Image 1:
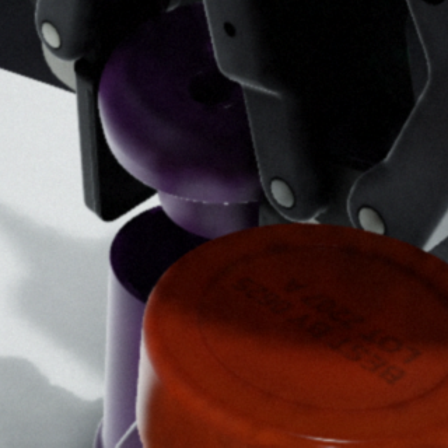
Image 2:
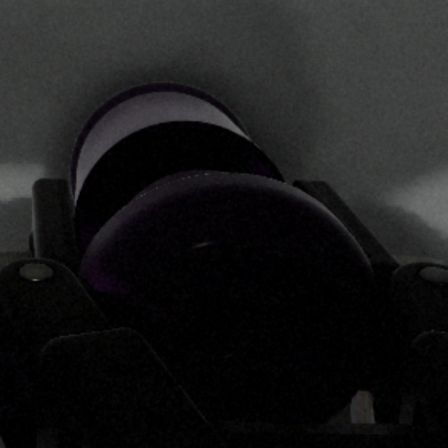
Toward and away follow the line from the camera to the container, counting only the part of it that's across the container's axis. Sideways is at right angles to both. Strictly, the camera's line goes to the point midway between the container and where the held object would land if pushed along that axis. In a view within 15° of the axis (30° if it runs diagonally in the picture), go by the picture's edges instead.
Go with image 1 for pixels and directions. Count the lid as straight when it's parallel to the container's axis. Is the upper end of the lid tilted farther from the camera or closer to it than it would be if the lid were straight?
closer
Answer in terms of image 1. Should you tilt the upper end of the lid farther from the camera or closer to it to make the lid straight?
farther
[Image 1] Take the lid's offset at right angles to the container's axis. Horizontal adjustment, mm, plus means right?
-1.5 mm
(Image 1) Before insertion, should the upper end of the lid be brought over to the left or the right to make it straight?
right
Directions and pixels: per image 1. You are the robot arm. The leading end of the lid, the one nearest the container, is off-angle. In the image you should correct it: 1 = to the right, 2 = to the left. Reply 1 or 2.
2
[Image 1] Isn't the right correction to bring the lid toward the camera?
Yes
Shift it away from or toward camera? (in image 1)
Toward
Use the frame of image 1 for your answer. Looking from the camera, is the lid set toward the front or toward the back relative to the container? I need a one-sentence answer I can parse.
It is set toward the back.
